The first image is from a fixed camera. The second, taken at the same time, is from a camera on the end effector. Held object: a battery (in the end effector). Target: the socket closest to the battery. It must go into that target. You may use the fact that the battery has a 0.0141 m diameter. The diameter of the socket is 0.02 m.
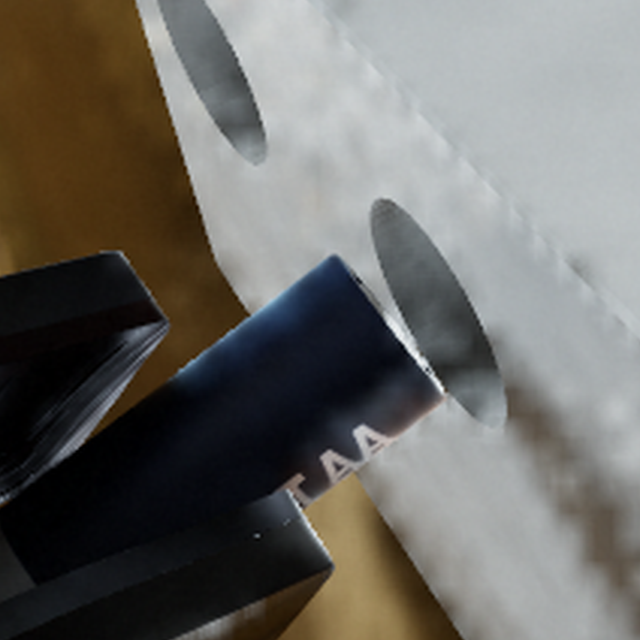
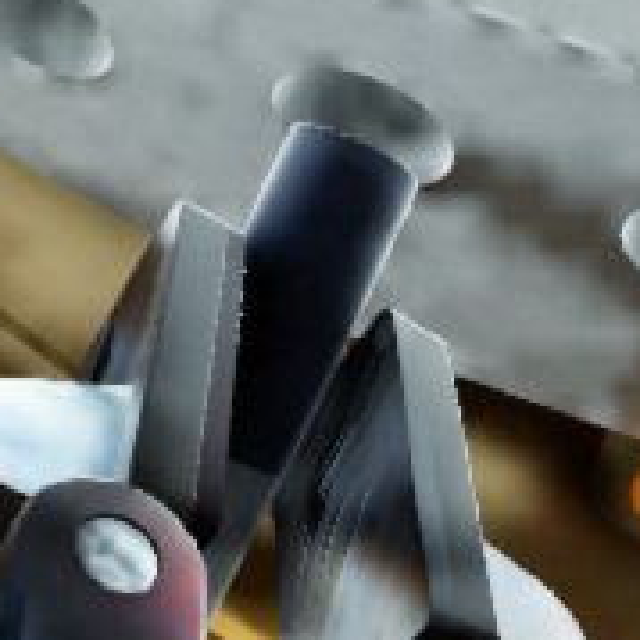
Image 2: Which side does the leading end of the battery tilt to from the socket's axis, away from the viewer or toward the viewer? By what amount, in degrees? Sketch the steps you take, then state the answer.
If it were straight, the battery would be seen about 60° from end-on
It's seen about 79° from end-on
Its back end leans 79 - 60 = 19° away from the viewer, so its leading end points toward the viewer
So: 19° toward
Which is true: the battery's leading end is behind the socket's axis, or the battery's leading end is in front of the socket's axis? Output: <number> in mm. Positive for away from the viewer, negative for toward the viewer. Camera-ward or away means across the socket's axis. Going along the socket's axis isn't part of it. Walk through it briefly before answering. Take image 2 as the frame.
Image 2: leading end at (357, 151), socket at (361, 130)
Image 1: leading end at (394, 322), socket at (436, 313)
Let g be the gap along the axis, d the offset away from image 2's camera, and s the offset to the right in image 2
s ≈ 0.5 mm
In image 2 it looks 2.1 mm out along the axis: 0.86 g + 0.52 d = 2.1
In image 1 it looks -0.9 mm across the axis (down is positive): 0.58 d + 0.82 s = -0.9
Solving: g = 3.8 mm, d = -2.3 mm
So: -2.3
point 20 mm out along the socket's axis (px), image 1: (209, 436)
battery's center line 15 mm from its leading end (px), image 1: (237, 443)
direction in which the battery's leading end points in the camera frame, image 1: [0.79, -0.61, 0.00]
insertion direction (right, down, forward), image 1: [0.84, -0.46, 0.29]
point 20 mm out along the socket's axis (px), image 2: (289, 296)
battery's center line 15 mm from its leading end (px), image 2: (294, 287)
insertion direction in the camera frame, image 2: [0.40, -0.80, 0.46]
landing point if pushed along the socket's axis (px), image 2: (369, 122)
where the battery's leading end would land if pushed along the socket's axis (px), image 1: (437, 299)
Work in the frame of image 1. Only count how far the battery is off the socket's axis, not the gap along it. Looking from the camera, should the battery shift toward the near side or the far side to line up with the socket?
Far side
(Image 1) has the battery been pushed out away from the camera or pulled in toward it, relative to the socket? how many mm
pulled in toward the camera, 2.1 mm
